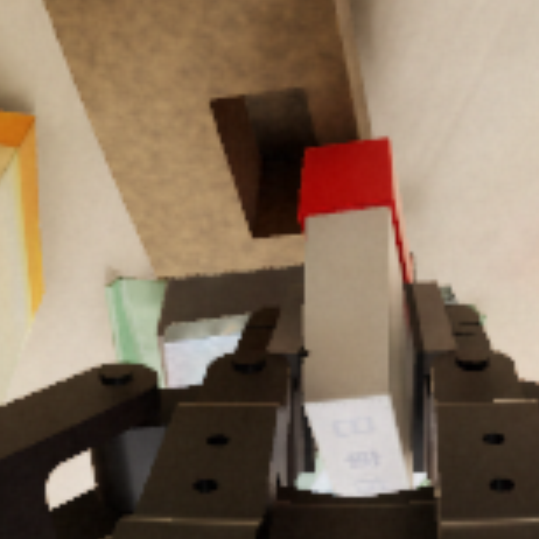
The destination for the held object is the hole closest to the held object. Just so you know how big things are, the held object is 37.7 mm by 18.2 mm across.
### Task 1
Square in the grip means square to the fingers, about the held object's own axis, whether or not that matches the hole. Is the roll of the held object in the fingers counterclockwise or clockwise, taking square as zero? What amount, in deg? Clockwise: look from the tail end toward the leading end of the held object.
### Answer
Counterclockwise, 8°
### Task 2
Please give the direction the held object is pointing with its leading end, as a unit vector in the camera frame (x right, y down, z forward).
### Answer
[0.01, -0.50, 0.86]
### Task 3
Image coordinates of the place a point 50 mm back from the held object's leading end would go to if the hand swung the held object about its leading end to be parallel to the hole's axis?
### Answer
(366, 402)
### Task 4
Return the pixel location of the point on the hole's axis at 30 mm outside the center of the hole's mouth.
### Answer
(265, 268)
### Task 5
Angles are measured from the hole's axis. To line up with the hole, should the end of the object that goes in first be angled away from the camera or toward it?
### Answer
toward
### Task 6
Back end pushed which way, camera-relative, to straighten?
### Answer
Away from the camera.
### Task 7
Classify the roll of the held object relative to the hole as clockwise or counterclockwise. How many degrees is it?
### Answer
Counterclockwise, 1°
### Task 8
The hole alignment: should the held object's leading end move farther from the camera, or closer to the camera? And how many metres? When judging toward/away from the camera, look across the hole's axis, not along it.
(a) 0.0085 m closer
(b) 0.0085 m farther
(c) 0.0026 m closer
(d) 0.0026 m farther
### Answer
a
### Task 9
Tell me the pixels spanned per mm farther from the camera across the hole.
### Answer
3.6
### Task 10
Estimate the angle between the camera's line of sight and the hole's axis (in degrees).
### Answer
39°
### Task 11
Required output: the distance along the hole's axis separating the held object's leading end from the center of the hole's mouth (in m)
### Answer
0.0037 m
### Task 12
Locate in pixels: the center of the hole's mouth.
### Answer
(275, 168)
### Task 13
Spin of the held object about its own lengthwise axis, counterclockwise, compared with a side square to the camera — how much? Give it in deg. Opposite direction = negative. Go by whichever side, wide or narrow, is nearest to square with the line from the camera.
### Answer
9
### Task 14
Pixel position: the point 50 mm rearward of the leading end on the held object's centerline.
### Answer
(362, 390)
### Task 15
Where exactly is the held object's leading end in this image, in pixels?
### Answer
(361, 212)
